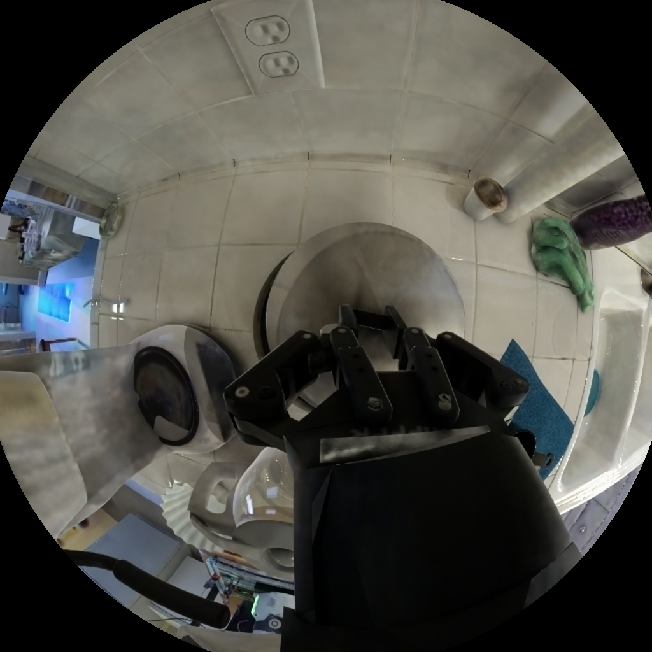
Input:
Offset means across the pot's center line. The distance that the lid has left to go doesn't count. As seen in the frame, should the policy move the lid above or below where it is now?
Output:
Below
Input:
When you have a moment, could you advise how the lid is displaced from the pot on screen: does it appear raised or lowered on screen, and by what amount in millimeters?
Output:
Raised, 7 mm
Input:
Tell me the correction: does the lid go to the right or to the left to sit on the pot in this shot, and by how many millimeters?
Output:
To the left, 20 millimeters
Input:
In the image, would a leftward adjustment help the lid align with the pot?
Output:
Yes
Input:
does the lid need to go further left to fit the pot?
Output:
yes
